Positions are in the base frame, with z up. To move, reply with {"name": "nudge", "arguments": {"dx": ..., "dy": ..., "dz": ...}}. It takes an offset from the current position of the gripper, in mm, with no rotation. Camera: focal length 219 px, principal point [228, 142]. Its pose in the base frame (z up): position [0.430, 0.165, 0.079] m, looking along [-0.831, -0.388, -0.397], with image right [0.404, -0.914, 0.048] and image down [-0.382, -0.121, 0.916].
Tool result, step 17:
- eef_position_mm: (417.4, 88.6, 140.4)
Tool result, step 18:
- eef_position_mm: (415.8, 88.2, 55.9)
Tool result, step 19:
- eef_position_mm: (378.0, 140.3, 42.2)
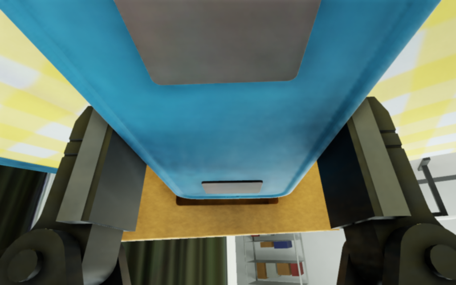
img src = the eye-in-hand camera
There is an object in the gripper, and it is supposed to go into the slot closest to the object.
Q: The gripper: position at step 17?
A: (417.4, 88.6, 140.4)

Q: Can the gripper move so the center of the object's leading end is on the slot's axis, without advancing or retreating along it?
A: {"name": "nudge", "arguments": {"dx": 0.0, "dy": 0.1, "dz": 0.4}}
